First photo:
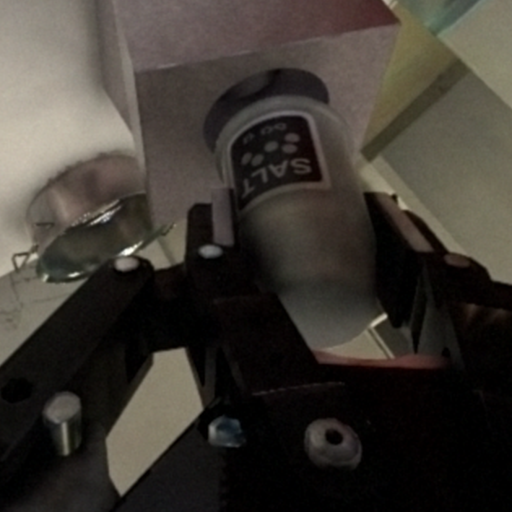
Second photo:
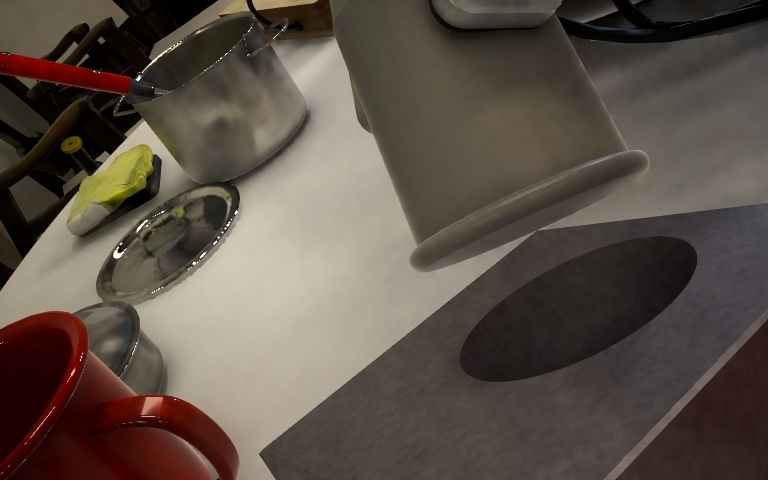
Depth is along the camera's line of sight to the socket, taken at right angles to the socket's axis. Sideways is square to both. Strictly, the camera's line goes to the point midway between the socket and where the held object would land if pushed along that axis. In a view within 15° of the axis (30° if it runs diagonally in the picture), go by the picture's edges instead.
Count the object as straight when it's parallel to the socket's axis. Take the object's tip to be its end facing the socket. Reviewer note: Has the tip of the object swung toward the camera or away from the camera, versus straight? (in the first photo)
The tip has swung 18.4° away from the camera.
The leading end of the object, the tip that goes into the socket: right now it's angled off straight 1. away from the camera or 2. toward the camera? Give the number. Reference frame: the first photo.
1
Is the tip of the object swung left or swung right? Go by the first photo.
It's swung right.
